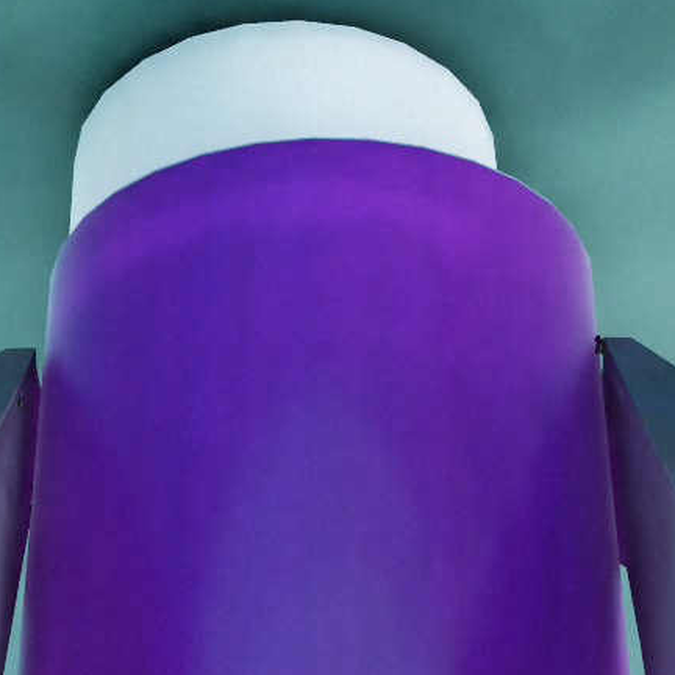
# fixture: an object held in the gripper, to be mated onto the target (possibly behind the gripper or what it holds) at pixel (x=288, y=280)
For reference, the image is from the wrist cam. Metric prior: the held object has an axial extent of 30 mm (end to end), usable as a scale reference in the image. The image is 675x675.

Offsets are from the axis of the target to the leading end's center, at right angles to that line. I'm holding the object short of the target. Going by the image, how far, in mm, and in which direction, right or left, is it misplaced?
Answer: 2 mm, right

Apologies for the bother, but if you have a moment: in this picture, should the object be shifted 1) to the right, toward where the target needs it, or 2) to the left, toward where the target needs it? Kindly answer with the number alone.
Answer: 2

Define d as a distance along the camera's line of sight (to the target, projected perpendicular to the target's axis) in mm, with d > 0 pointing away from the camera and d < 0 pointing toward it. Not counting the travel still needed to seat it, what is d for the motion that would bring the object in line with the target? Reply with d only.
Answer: 3

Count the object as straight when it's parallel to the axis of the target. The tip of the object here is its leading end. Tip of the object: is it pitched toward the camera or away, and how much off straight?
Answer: Toward, 6°

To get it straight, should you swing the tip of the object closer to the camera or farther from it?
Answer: farther

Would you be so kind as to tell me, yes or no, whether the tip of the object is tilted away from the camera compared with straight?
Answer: No
